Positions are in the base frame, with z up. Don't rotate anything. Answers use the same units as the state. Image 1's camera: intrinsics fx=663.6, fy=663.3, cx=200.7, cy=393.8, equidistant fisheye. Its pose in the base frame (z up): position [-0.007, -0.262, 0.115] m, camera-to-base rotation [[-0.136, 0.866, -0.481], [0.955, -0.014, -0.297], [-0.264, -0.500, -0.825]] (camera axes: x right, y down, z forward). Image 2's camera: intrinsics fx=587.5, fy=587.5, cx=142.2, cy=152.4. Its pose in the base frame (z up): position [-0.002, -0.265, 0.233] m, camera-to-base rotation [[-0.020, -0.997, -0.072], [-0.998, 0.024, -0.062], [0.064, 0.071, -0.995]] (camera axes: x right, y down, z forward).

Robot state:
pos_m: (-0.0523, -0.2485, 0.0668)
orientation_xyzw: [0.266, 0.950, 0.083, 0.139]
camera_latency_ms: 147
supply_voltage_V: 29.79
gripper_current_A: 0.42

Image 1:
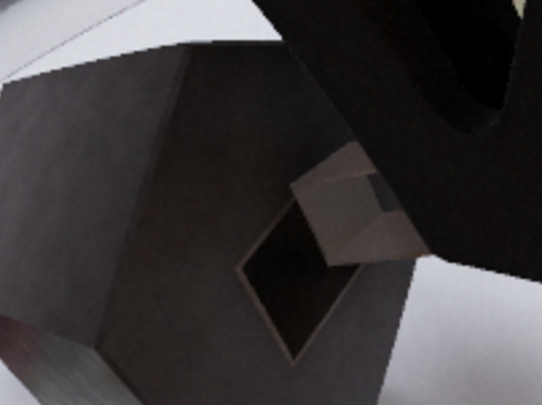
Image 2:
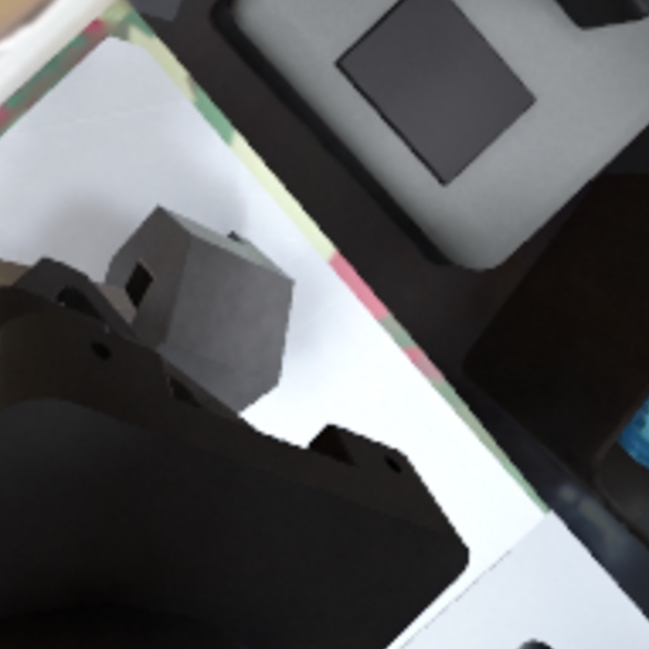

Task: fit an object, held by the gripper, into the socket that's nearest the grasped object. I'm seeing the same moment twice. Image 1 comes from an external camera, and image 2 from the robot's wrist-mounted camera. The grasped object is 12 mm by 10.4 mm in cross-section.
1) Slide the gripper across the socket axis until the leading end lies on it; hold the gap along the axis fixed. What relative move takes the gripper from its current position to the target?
(0.0062, -0.0020, -0.0045)
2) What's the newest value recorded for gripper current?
0.42 A
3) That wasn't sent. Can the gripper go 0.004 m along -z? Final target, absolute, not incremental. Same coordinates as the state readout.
(-0.0523, -0.2485, 0.0628)
